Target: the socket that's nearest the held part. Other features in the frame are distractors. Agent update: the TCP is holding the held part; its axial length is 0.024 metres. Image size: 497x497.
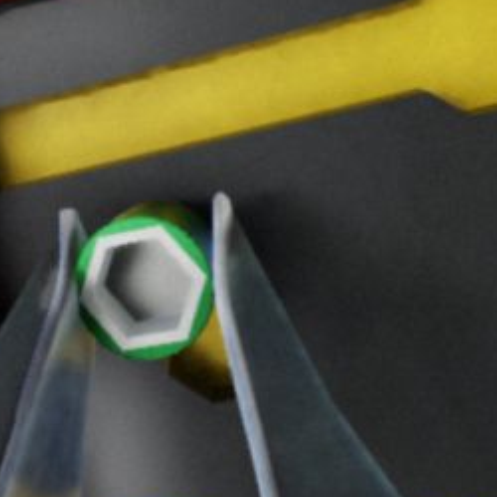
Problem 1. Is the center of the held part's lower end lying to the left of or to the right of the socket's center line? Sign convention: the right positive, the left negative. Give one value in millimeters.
-13.1
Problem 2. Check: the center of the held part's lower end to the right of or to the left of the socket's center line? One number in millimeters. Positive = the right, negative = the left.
-13.1
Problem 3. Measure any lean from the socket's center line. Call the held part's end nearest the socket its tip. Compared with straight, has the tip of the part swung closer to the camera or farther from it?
farther
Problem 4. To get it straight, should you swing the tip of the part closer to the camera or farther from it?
closer
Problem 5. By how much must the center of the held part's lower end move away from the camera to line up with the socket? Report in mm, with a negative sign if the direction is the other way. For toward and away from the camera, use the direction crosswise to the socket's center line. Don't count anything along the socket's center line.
15.4
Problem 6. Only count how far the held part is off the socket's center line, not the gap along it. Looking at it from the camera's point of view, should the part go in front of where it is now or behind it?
behind
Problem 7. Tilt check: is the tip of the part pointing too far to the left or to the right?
right
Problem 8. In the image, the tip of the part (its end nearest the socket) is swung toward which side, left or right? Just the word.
right
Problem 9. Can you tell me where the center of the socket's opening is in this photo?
[221, 340]
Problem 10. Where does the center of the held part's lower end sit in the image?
[161, 259]
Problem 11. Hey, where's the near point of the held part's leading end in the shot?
[168, 201]
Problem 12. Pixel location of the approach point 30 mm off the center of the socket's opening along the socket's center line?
[220, 431]
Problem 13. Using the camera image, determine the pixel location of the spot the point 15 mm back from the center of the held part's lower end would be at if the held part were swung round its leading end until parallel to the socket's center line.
[152, 289]
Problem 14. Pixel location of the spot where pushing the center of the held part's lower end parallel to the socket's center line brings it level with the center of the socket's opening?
[162, 253]
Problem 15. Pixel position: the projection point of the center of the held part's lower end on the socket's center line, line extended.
[221, 349]
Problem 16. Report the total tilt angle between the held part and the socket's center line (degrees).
9
